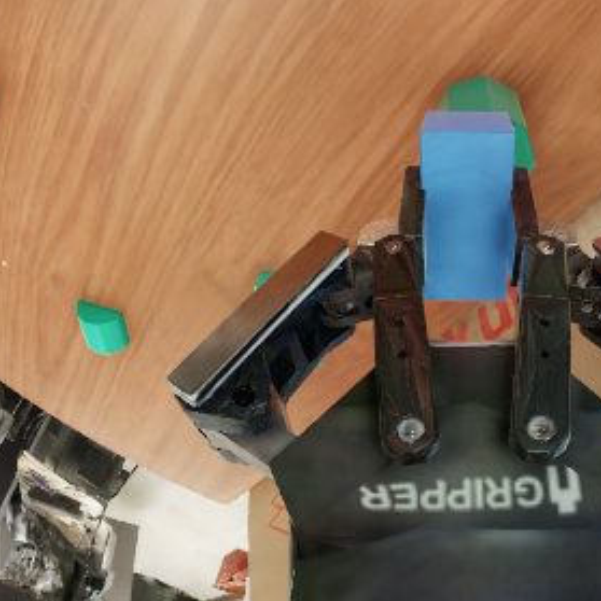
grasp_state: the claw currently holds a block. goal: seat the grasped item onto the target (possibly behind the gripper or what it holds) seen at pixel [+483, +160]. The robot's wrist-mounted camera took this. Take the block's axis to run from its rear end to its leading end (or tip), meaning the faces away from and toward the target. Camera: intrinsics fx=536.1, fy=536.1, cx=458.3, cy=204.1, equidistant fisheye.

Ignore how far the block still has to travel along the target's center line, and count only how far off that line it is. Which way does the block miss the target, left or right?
left
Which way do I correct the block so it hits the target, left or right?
right
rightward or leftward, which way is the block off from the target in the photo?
leftward
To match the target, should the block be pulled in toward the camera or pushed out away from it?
Pulled in
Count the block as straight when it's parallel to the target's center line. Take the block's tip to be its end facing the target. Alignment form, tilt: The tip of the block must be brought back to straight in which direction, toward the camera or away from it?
The tip must be brought back 10° toward the camera.
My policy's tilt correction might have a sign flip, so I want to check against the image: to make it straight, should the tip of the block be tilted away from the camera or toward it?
The tip should be tilted toward the camera.
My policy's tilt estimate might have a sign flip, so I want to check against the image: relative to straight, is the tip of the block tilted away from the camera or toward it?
The tip is tilted away from the camera.
